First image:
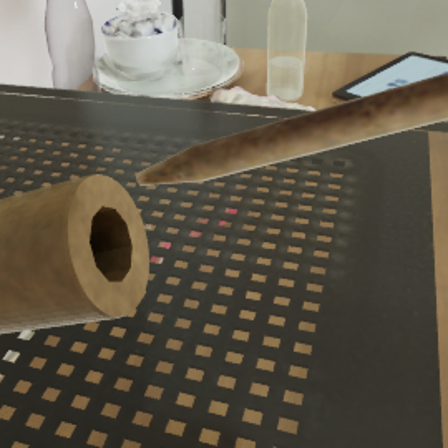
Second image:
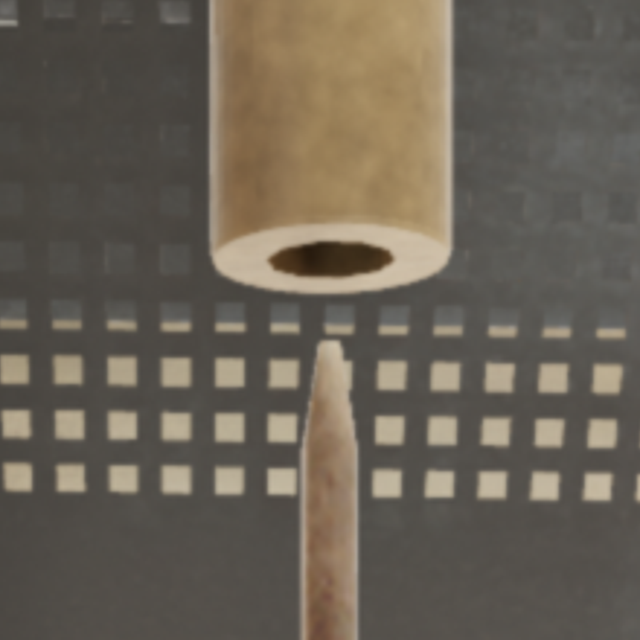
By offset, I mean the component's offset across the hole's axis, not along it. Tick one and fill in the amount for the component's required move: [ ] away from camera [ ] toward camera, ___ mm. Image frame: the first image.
Away from camera, 4.1 mm
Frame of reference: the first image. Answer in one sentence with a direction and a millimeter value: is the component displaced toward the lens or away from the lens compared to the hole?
It is displaced 4.1 mm toward the lens.
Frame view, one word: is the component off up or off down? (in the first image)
up
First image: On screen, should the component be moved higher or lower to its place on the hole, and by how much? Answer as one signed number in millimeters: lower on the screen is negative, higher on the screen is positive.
-7.1 mm
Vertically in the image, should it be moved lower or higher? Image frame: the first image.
Lower
